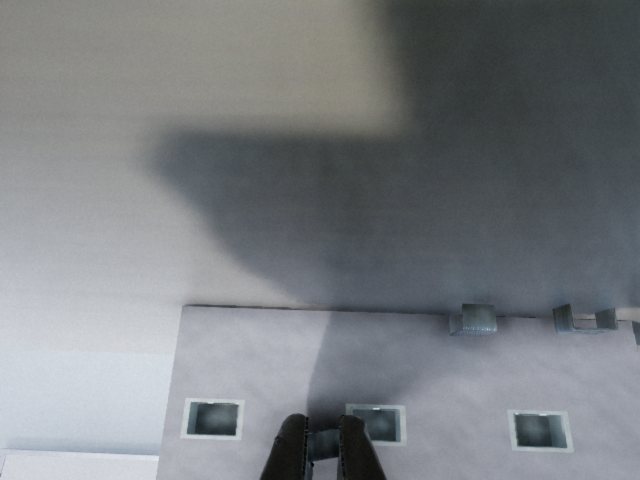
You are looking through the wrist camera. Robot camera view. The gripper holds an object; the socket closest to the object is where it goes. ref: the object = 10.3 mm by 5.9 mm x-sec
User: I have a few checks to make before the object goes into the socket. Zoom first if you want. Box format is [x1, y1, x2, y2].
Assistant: [230, 200, 510, 480]
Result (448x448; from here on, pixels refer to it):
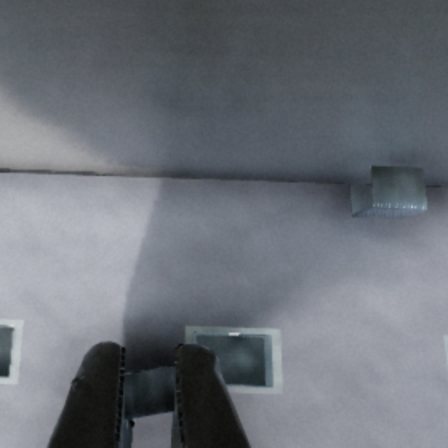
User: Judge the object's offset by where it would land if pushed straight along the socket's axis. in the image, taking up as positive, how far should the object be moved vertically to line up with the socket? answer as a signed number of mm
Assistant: +4.3 mm
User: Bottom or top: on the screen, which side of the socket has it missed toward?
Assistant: bottom
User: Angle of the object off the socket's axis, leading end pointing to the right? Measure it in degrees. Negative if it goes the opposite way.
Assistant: 0
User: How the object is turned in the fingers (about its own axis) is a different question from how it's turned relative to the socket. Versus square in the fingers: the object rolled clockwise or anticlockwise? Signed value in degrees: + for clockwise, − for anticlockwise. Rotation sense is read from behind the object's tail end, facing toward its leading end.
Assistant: -11
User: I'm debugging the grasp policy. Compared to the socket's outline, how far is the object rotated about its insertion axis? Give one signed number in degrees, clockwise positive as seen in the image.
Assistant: -11°
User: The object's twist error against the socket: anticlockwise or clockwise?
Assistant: The twist error is anticlockwise.
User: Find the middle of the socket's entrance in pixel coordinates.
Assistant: (233, 359)
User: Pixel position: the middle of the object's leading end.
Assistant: (149, 391)
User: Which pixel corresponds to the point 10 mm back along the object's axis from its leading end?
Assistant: (150, 394)
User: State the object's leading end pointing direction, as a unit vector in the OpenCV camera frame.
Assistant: [-0.01, 0.38, 0.92]
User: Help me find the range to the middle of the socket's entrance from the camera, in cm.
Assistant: 11.5 cm
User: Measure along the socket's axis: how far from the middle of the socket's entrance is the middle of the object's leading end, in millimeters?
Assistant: Unclear when looking along the axis: roughly 0 to 6 mm. A look from the side would help.
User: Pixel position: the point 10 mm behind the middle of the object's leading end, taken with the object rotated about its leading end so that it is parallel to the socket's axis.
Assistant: (149, 395)
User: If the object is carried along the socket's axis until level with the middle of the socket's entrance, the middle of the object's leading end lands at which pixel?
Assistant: (149, 391)
